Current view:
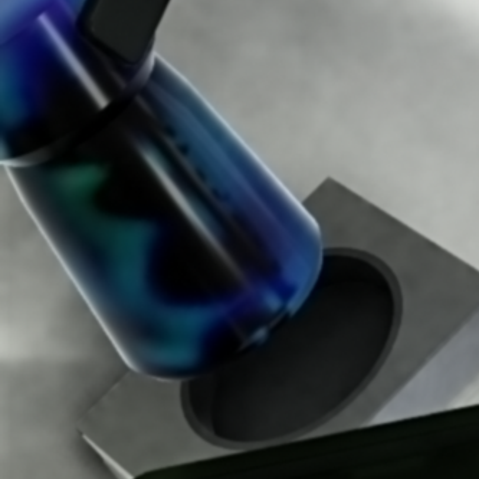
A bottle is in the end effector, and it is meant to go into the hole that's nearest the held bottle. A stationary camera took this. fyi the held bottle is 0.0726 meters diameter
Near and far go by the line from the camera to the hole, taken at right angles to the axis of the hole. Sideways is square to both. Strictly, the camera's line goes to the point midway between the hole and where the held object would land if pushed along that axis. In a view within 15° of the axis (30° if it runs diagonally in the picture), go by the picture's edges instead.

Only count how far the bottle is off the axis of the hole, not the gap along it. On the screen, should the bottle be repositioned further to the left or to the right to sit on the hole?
It should be repositioned further to the right.

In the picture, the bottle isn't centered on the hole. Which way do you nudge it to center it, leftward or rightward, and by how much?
Rightward, 5.8 mm

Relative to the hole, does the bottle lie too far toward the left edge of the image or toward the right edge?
It lies too far toward the left edge.

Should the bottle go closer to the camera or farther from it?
Closer

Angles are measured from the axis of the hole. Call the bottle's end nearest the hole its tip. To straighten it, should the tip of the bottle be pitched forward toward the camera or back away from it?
The tip should be pitched back away from the camera.

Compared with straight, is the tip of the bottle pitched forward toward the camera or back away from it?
The tip is pitched forward toward the camera.

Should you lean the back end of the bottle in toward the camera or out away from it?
toward
